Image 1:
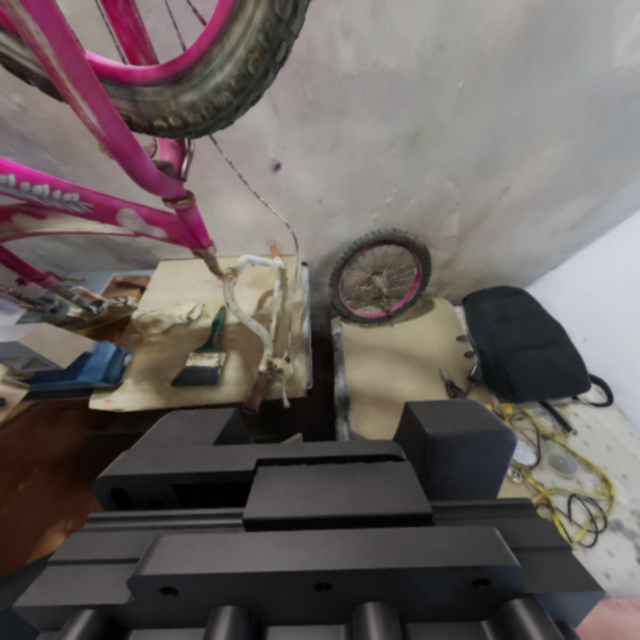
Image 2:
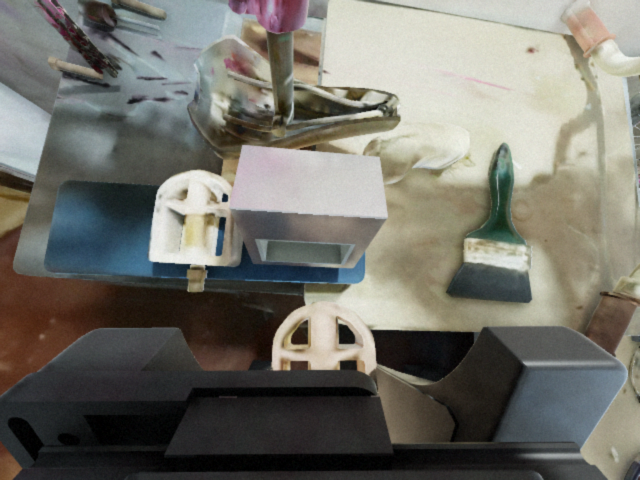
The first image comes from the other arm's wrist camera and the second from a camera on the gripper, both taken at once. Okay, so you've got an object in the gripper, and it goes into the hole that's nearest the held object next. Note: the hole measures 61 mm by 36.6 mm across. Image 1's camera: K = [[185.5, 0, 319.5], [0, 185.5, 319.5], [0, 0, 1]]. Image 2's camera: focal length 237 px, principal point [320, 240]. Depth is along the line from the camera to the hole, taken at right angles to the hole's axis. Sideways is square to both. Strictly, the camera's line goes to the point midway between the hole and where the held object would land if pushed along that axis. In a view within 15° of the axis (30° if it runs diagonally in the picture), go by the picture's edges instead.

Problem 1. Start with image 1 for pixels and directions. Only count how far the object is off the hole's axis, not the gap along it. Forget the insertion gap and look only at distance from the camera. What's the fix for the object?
Move it away from the camera.
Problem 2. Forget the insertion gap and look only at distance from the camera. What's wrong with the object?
Too close to the camera.
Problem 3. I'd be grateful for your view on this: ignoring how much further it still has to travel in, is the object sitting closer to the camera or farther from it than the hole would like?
closer
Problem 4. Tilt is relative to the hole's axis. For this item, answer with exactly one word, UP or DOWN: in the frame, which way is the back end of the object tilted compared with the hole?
DOWN
